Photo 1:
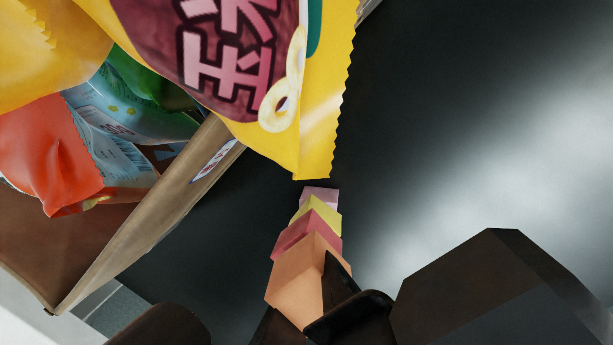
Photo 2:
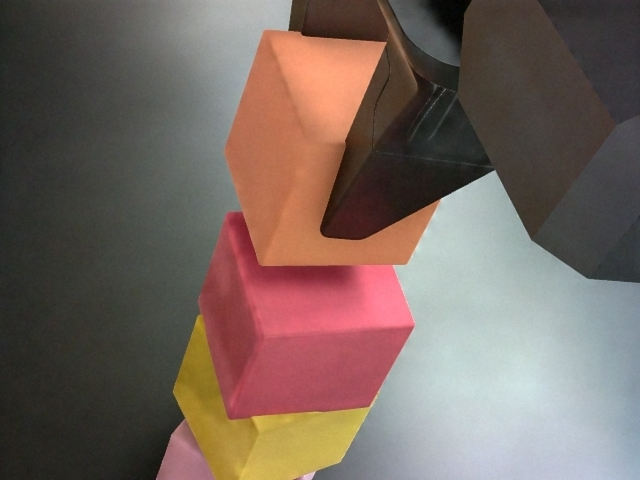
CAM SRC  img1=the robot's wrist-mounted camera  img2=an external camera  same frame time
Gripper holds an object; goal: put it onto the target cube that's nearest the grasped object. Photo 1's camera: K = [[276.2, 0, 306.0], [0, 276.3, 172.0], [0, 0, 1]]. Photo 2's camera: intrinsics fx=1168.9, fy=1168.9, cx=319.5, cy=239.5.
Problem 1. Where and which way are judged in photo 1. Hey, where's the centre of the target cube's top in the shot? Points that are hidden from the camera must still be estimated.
[304, 262]
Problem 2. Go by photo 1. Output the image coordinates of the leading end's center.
[312, 262]
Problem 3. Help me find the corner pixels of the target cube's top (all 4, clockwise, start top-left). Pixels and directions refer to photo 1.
[268, 257], [305, 230], [342, 268], [304, 292]
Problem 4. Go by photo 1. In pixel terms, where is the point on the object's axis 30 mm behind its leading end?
[310, 296]
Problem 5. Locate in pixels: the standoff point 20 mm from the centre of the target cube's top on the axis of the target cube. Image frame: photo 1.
[300, 282]
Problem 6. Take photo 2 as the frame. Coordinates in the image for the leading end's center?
[313, 208]
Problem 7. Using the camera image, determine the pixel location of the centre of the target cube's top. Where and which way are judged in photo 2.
[320, 267]
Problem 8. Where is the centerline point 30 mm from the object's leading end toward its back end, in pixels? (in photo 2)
[356, 106]
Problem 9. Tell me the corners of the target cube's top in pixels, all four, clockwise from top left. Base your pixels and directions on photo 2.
[224, 209], [372, 205], [418, 326], [260, 337]
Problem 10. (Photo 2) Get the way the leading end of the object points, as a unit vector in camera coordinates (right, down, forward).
[-0.30, 0.68, 0.67]
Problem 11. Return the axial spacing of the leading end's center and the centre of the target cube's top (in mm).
9.0 mm
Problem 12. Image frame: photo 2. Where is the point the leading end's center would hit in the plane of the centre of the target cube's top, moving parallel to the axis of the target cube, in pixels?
[303, 233]
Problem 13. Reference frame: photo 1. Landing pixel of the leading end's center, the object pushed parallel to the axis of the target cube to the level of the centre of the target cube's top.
[313, 253]
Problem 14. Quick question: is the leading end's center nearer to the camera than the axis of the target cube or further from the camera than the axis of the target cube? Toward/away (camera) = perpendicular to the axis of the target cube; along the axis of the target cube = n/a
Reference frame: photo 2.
Further
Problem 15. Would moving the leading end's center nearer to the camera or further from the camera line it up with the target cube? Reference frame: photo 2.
Nearer
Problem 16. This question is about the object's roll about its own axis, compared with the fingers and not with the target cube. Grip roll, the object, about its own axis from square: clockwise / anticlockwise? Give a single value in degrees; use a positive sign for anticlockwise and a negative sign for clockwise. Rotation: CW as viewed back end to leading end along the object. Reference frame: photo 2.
0
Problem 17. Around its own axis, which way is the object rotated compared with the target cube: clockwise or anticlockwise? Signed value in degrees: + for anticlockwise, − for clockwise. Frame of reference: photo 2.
-1
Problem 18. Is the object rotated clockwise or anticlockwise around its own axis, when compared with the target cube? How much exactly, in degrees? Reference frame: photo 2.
Clockwise, 1 deg
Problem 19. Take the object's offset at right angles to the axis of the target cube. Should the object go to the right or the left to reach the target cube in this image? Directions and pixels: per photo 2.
The right
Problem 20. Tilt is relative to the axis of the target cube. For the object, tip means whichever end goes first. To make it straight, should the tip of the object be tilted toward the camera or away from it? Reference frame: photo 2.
The tip should be tilted 4° away from the camera.
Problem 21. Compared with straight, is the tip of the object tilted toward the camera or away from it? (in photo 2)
The tip is tilted 4° toward the camera.
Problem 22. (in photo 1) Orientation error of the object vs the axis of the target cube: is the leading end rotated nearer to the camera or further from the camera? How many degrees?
Further, 1 deg
